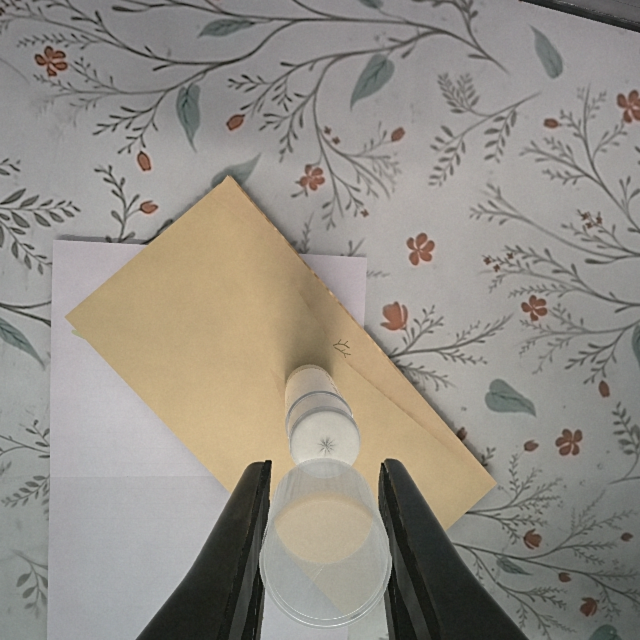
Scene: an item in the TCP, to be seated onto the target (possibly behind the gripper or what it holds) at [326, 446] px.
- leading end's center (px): [323, 511]
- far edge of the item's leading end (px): [335, 564]
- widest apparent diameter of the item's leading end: 108 px
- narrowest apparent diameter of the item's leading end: 105 px
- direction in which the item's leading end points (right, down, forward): [-0.01, 0.06, 1.00]

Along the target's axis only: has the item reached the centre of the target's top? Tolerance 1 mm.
no
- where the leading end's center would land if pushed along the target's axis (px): [314, 465]
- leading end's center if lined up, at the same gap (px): [337, 486]
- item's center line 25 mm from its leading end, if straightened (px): [335, 575]

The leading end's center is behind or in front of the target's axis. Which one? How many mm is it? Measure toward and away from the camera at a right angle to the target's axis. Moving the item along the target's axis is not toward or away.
behind, 5.1 mm

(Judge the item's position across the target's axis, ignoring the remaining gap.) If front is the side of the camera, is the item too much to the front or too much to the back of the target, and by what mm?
Too much to the back, 5.1 mm.

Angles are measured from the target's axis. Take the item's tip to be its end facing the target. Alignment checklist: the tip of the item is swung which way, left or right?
right

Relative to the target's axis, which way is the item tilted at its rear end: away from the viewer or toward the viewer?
toward
